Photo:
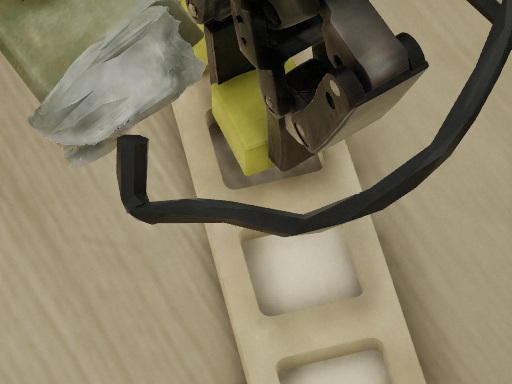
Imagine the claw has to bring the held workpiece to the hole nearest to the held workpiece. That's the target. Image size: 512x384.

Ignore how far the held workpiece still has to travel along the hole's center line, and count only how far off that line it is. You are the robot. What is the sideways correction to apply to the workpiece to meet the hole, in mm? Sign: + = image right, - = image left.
-1.6 mm
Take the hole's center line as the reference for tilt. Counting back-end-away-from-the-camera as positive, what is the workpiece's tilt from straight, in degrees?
3 degrees
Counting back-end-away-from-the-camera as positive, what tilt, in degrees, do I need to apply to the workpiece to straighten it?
-3 degrees
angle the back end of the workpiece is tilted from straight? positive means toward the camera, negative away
-3°
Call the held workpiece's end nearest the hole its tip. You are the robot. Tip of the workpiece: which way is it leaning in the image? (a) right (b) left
b
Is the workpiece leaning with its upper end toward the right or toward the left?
Its upper end is leaning toward the right.
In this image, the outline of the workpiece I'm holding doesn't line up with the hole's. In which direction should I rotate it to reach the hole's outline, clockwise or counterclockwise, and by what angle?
Clockwise, 10°.
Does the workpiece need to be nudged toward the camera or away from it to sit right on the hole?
Toward it
